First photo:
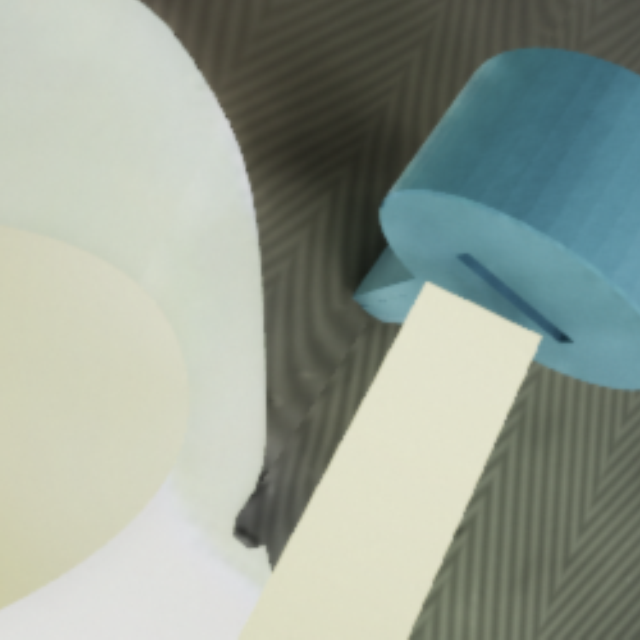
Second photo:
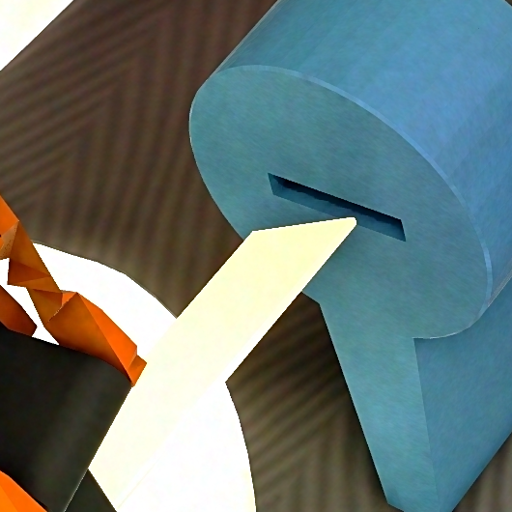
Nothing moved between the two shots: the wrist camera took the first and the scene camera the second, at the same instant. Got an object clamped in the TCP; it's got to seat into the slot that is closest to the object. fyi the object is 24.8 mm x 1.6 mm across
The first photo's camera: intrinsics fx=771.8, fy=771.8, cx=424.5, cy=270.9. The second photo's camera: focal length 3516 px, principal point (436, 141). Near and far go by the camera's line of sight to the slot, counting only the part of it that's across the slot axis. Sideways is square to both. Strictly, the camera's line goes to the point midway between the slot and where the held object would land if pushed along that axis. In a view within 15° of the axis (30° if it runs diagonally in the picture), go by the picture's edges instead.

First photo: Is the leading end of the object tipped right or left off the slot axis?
left

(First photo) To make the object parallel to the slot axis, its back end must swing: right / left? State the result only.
left

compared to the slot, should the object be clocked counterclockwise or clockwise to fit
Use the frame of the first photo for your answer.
clockwise

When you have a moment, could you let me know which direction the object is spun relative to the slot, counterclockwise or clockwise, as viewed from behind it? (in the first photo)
Counterclockwise

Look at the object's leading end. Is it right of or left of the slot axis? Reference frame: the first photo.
left

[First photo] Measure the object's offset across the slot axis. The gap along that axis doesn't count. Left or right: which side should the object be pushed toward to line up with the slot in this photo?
right

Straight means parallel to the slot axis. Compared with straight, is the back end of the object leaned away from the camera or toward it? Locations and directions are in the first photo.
Toward the camera

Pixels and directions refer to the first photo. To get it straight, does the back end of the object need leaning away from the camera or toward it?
Away from the camera
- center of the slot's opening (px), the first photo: (514, 299)
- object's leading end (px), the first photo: (483, 309)
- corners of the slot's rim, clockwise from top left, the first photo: (454, 255), (467, 252), (574, 342), (558, 342)
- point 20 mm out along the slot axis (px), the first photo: (462, 384)
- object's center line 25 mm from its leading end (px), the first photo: (427, 423)
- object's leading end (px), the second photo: (304, 226)
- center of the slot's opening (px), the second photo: (336, 207)
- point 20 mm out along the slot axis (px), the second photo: (273, 282)
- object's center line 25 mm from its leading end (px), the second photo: (230, 314)
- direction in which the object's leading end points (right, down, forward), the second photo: [0.49, -0.59, 0.65]
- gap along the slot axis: 5 mm
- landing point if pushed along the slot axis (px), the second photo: (320, 207)
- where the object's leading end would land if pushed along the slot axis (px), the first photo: (496, 288)

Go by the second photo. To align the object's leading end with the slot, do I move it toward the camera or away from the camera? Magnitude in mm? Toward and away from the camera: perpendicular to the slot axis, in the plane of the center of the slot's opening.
4 mm toward
